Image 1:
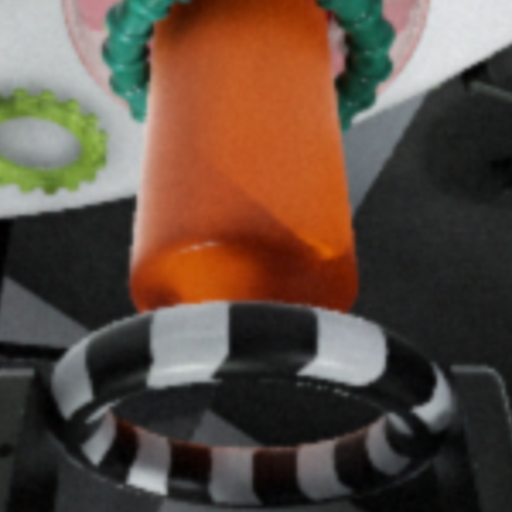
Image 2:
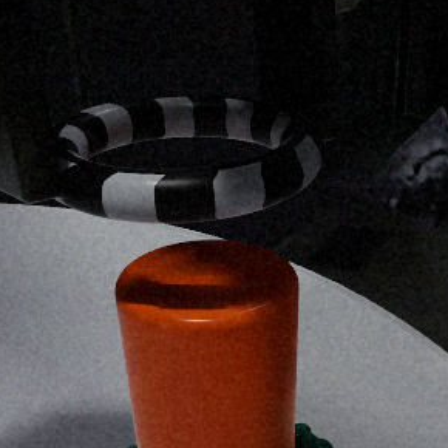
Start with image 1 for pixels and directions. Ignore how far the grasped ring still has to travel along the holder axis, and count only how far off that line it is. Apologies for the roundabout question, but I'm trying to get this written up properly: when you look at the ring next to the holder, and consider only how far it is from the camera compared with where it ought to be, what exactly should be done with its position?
Move it farther from the camera
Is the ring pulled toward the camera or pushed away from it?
pulled
